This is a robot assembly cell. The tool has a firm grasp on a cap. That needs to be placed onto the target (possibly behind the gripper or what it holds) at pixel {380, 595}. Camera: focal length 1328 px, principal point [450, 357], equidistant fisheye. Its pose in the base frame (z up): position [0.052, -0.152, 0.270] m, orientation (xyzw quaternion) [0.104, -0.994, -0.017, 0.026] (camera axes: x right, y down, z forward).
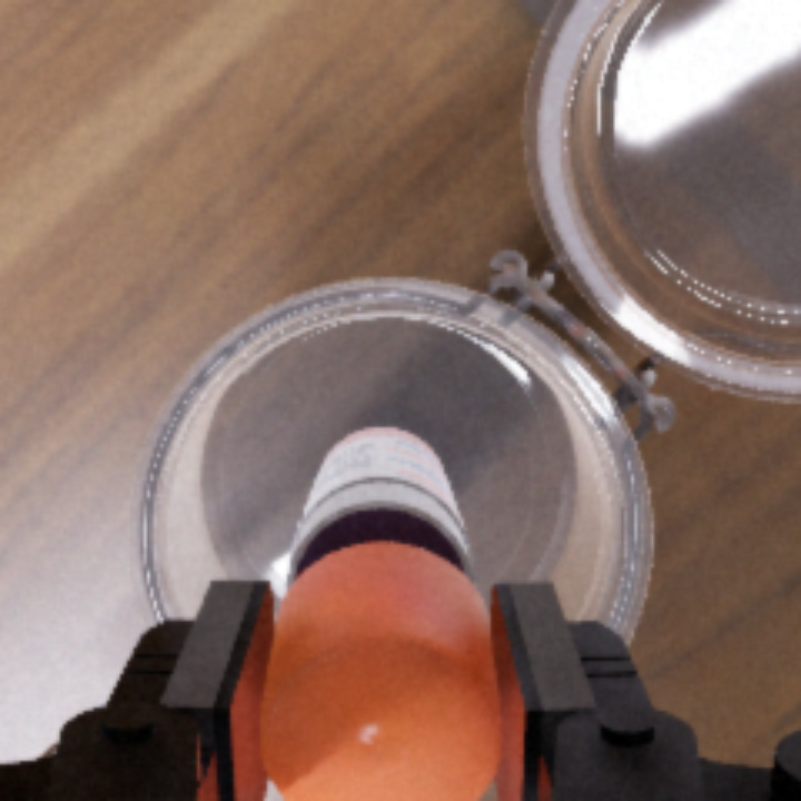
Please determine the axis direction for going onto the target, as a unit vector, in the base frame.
[0.00, 0.00, -1.00]

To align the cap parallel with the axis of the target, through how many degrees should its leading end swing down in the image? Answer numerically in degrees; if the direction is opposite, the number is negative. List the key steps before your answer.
Leading end at [383, 641]
20 mm back along its center line: [381, 723]
If it were straight, that would be at [382, 687]
The difference has a component of 37.6 px down in the image
At about 8.58 px/mm, that's 37.6 / 8.58 = 4.4 mm
Its tail end leans asin(4.4 / 20) = 13° that way, so its leading end points up in the image
Final answer: 13

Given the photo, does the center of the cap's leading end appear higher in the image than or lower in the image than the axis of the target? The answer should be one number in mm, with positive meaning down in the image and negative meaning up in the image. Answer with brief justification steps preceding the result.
Leading end at [383, 641], target at [380, 595]
Gap along the axis ≈ 9.1 mm
Pushed straight on, it lands at [383, 624]
Its miss has a component of 29.0 px down in the image
Scale that way ≈ 7.41 px/mm
Offset = 29.0 / 7.41 = 3.9 mm
Final answer: 3.9

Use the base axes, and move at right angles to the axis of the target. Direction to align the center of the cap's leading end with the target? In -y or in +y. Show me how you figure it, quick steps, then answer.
Move right ≈ -0.4 mm, along [-0.98, -0.21, 0.00]
Move down in the image ≈ -3.9 mm, along [-0.21, 0.98, 0.00]
y: -0.4 × -0.21 + -3.9 × 0.98 = -3.7 mm
Final answer: -y

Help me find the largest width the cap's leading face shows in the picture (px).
218 px

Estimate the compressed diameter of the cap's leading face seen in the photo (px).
192 px

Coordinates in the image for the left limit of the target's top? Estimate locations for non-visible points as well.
[283, 595]

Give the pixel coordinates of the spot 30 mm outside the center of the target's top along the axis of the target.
[379, 655]
